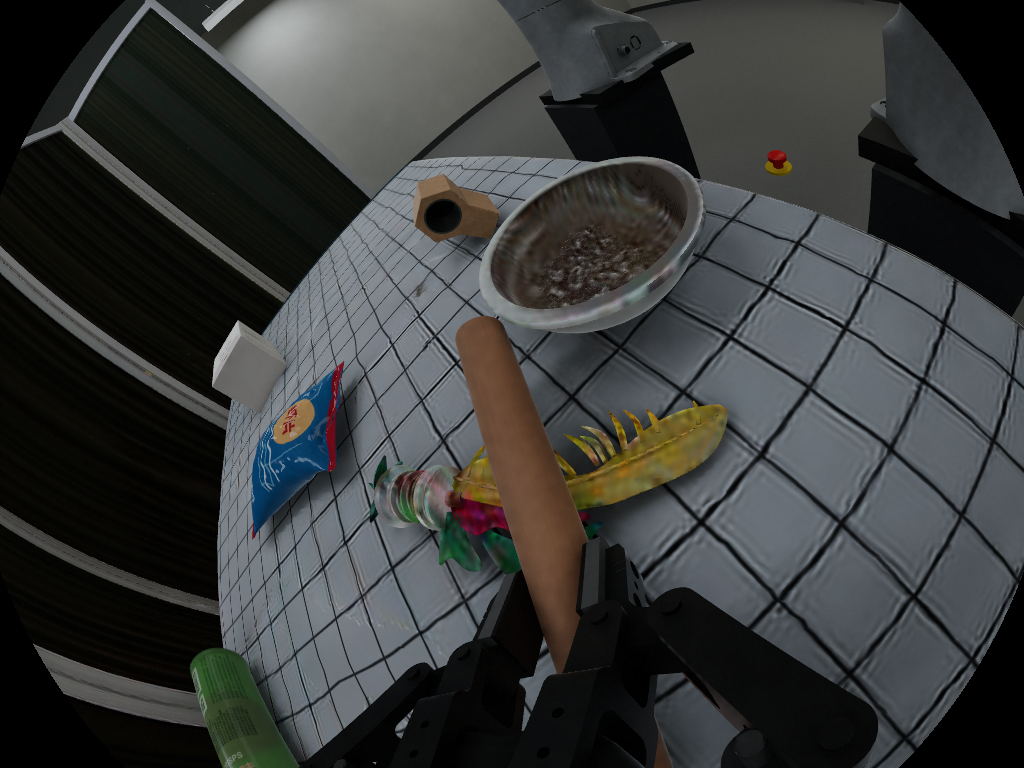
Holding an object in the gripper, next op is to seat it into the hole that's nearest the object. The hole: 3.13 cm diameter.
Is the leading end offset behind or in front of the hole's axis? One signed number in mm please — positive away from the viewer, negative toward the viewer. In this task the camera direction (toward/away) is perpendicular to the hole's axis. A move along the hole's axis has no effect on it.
0.2
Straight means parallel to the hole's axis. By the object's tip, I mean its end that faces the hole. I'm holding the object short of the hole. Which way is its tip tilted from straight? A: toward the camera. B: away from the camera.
A
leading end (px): [479, 334]
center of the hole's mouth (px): [442, 216]
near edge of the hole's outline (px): [438, 201]
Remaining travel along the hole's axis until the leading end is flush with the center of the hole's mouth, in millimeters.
Can't tell exactly at this size: about 148 to 184 mm. A closer look would help.
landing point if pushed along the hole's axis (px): [442, 217]
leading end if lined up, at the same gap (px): [480, 333]
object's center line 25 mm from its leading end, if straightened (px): [490, 366]
